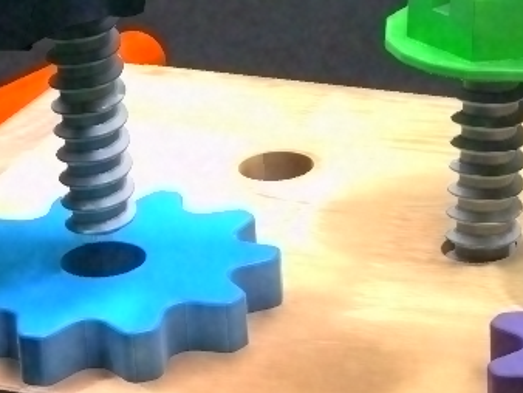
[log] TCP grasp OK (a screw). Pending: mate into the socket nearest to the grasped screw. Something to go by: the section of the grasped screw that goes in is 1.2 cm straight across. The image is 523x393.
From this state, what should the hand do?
Tilt the screw's tail end 4° away from the camera, pivoting on its leading end. Then push it straight in.

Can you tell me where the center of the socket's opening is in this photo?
(102, 258)

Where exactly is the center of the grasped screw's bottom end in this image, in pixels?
(100, 225)

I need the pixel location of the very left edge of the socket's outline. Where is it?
(59, 262)

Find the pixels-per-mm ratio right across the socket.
6.5

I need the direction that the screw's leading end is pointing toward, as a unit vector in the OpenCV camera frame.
[0.09, 0.85, 0.52]

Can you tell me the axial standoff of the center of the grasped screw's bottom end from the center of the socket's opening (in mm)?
5.7 mm

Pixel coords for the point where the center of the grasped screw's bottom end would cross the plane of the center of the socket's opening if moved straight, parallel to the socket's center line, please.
(103, 258)

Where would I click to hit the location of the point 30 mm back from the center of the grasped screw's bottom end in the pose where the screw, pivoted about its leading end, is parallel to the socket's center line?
(83, 40)
